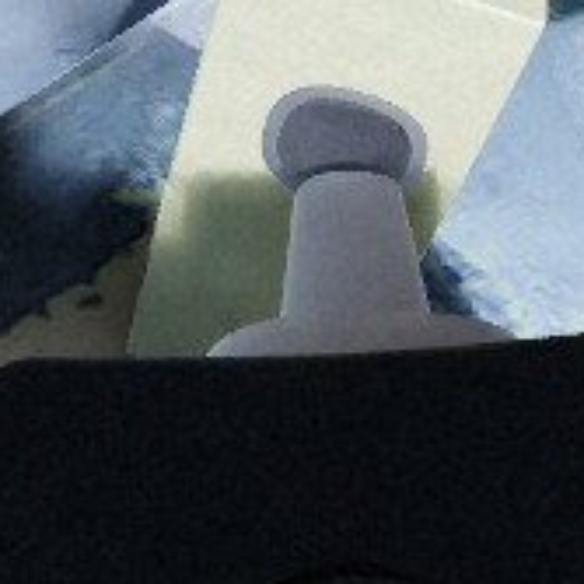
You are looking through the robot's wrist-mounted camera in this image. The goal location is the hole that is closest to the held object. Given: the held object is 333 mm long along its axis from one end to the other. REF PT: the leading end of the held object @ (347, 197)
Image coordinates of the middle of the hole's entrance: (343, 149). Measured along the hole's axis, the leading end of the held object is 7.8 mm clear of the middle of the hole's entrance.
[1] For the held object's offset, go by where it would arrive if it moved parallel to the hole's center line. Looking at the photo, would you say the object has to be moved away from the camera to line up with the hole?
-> No
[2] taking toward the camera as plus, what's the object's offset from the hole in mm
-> -2.3 mm
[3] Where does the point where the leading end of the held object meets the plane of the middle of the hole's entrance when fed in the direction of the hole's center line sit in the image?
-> (354, 162)
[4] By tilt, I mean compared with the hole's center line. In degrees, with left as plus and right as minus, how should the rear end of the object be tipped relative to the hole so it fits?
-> +13.7°
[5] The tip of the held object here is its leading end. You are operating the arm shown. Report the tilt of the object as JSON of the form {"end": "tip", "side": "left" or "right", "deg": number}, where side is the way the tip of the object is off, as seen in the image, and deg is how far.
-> {"end": "tip", "side": "left", "deg": 13.7}
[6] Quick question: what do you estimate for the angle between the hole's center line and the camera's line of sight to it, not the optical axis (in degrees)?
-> 45.3°
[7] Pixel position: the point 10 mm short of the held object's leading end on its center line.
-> (350, 255)
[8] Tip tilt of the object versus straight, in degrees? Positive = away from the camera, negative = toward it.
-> -12.0°
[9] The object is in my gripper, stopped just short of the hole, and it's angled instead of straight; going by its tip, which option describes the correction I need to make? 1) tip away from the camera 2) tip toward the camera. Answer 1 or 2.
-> 1
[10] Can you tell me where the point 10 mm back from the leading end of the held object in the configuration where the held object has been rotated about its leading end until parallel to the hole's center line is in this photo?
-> (336, 246)
